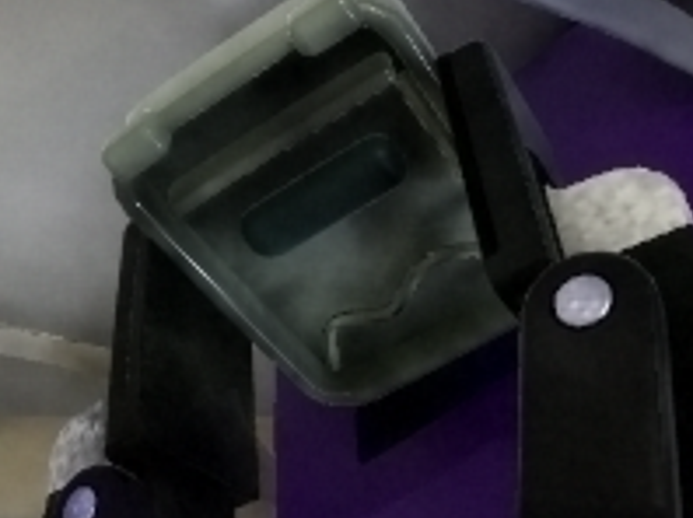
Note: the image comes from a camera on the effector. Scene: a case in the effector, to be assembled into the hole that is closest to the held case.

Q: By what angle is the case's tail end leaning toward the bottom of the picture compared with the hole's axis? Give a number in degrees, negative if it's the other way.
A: -13

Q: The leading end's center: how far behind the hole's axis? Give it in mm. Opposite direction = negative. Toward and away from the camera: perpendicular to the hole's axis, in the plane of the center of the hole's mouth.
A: 1.8

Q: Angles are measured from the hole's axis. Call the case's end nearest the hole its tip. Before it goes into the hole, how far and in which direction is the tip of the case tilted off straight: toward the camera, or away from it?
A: 3° away from the camera

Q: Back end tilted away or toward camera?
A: toward

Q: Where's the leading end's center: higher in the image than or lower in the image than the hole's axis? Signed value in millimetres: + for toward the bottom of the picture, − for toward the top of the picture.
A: -3.5

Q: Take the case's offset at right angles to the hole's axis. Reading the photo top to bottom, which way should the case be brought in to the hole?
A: Toward the bottom

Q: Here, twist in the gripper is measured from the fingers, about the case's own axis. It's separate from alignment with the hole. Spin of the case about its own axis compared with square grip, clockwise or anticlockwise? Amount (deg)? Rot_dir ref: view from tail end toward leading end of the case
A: Anticlockwise, 6°

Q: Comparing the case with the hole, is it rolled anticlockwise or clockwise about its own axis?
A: Anticlockwise

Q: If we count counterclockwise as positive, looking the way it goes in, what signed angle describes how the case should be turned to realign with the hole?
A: -6°
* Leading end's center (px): (449, 339)
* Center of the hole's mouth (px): (456, 371)
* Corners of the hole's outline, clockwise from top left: (354, 407), (561, 267), (581, 326), (358, 467)
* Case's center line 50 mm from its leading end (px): (254, 90)
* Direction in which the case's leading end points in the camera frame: [0.48, 0.63, 0.61]
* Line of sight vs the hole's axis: 50°
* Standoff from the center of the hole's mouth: 3.2 mm
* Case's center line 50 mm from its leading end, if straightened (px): (186, 156)
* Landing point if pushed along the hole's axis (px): (462, 349)
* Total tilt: 13°
